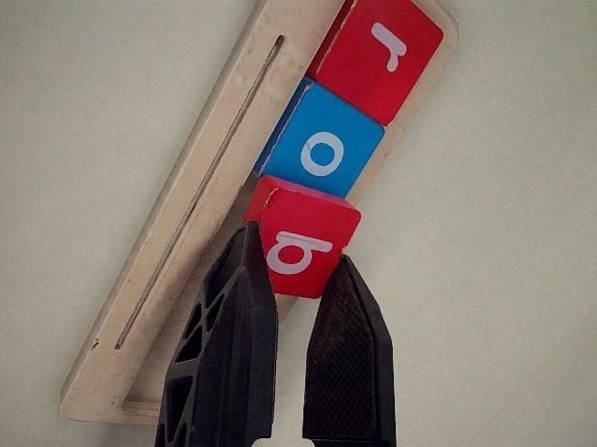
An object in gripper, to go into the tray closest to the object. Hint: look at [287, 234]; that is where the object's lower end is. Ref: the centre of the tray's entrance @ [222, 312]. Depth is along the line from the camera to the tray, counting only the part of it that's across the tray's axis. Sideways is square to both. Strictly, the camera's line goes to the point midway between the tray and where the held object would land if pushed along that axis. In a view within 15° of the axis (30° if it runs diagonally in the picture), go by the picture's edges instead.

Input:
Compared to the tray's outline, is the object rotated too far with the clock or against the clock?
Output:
against
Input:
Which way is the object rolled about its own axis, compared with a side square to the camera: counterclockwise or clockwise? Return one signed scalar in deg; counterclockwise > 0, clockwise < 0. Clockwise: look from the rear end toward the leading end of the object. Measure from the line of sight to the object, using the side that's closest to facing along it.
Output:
+31
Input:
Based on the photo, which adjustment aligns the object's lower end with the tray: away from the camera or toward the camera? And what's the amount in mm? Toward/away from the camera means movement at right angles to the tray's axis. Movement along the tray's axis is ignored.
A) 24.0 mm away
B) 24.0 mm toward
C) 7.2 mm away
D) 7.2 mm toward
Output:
A
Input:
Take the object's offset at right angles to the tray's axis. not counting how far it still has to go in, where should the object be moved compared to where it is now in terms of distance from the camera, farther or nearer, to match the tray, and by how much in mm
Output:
farther, 24.0 mm
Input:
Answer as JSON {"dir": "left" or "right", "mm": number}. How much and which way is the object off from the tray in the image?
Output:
{"dir": "right", "mm": 30.9}
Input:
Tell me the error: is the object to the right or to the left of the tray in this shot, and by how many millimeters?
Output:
To the right, 30.9 millimeters
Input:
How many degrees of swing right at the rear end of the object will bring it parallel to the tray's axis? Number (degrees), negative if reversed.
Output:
-1
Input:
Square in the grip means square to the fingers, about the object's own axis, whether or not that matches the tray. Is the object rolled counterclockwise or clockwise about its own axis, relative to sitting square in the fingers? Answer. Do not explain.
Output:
Counterclockwise
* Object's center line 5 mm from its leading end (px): [293, 241]
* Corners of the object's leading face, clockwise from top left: [261, 172], [349, 200], [308, 284], [221, 269]
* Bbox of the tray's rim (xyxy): [118, 172, 331, 418]
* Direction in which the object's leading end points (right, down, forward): [-0.40, -0.46, 0.79]
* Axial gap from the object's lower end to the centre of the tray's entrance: 11.5 mm
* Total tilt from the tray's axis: 1°
